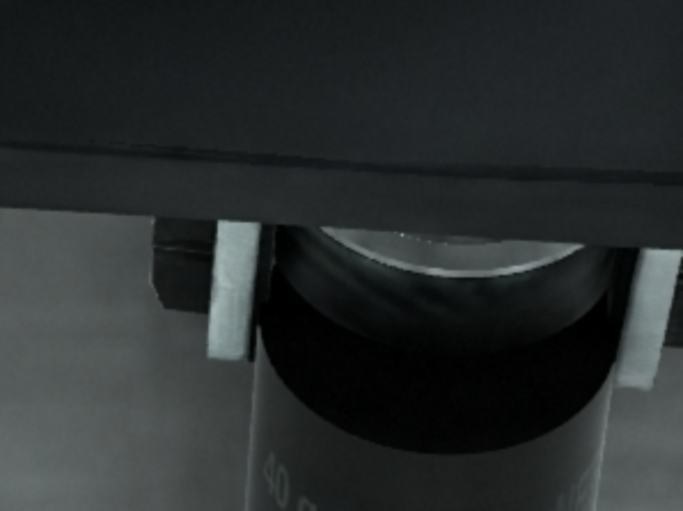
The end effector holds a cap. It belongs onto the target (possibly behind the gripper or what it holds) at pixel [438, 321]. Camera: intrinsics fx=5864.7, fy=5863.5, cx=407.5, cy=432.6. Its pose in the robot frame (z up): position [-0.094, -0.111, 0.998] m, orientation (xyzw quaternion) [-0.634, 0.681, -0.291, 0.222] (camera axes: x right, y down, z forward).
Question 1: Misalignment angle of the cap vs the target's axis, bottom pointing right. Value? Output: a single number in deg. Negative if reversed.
-1

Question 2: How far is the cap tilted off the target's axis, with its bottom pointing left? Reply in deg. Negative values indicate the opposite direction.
1

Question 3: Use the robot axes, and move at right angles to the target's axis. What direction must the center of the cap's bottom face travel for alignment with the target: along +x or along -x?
-x

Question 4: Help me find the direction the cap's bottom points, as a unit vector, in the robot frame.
[-0.01, 0.01, -1.00]

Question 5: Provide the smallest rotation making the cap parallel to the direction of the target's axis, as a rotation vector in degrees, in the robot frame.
[-1, 0, 0]

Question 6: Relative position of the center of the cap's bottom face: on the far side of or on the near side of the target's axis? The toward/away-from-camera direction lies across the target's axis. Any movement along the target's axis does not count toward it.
far side

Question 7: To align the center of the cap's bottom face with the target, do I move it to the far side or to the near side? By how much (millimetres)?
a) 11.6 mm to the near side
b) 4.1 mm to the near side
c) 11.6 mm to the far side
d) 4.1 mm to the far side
a
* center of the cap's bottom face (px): (444, 225)
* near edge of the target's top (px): (425, 454)
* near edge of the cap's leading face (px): (430, 353)
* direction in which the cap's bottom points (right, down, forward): [-0.08, 0.68, 0.73]
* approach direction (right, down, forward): [-0.07, 0.68, 0.73]
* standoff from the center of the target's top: 3.5 mm
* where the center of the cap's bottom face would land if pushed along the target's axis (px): (441, 247)
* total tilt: 1°
